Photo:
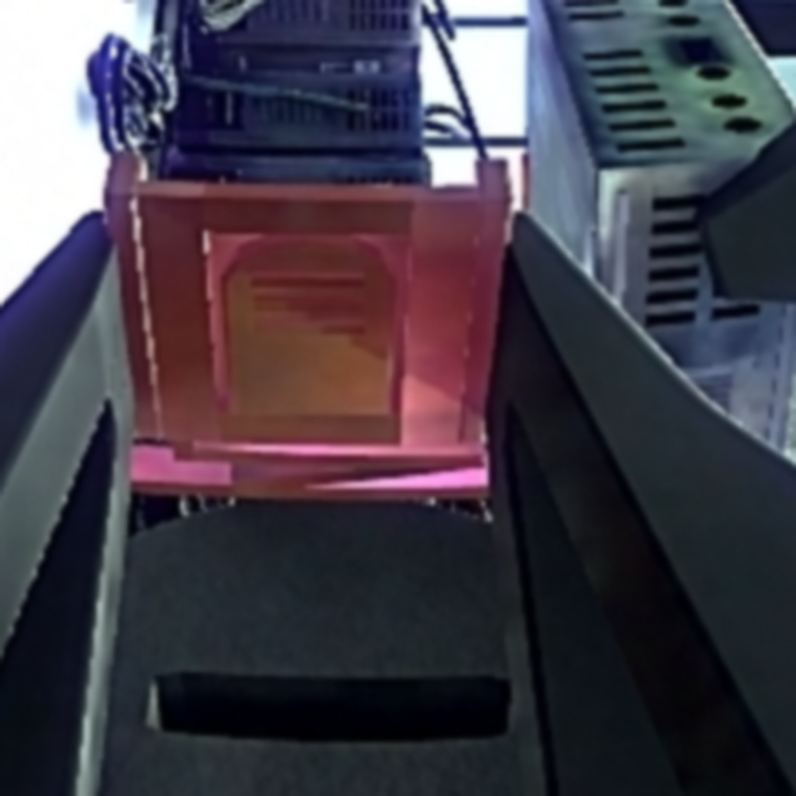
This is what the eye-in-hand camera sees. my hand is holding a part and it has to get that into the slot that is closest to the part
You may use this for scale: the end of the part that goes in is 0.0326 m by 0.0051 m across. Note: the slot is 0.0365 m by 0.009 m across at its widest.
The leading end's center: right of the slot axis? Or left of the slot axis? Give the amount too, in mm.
2.0 mm left
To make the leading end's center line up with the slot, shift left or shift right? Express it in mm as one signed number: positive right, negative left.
2.0
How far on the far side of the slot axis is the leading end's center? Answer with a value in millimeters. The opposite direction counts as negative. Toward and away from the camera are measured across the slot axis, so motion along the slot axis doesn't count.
-0.2
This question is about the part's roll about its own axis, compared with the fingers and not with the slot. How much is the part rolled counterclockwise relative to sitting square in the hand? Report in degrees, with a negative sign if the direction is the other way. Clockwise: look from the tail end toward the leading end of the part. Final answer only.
-2
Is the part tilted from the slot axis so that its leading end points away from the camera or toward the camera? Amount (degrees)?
11° away
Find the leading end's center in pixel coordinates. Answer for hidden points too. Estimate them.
[311, 482]
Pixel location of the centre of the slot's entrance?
[332, 708]
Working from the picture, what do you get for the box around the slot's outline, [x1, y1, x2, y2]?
[144, 669, 520, 738]
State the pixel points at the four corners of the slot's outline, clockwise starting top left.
[154, 669], [512, 674], [520, 738], [144, 733]
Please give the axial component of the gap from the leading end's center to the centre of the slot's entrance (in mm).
33.3
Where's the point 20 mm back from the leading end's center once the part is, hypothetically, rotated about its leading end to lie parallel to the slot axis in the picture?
[311, 300]
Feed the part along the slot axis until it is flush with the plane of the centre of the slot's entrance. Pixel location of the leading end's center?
[312, 710]
